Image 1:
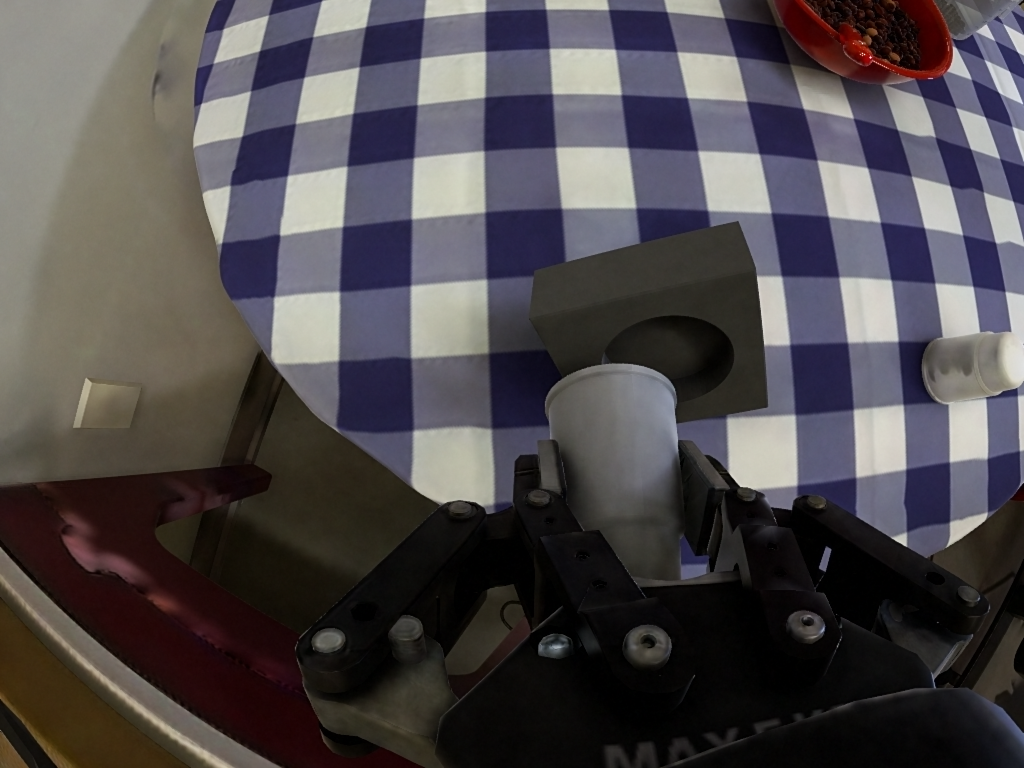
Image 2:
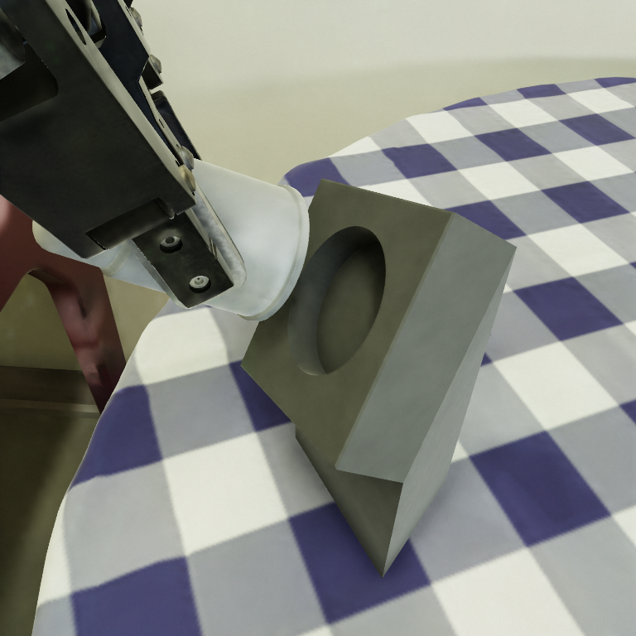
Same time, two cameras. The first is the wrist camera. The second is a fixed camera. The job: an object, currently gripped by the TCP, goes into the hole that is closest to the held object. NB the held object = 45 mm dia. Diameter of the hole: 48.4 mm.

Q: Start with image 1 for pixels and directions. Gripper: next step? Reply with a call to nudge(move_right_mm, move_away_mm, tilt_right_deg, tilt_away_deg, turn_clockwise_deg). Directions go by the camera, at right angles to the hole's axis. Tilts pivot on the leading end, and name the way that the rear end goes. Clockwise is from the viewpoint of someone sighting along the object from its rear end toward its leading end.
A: nudge(21.1, 0.3, -4, -4, 0)
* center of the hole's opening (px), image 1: [668, 364]
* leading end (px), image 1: [610, 403]
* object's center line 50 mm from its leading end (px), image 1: [621, 544]
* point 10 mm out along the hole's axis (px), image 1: [670, 386]
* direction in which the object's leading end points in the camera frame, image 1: [0.03, -0.82, 0.58]
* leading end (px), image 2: [268, 254]
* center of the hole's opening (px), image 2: [332, 299]
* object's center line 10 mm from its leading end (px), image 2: [242, 245]
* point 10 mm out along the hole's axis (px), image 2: [306, 289]
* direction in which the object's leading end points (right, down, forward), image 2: [0.80, 0.20, 0.57]
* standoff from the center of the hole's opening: 1.61 cm
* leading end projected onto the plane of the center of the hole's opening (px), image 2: [308, 270]
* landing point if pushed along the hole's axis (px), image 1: [610, 367]
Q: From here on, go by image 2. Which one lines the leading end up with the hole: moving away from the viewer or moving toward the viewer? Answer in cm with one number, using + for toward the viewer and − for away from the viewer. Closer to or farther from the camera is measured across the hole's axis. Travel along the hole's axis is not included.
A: 2.03
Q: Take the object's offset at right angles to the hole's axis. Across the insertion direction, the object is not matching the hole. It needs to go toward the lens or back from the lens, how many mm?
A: Toward the lens, 20.3 mm.
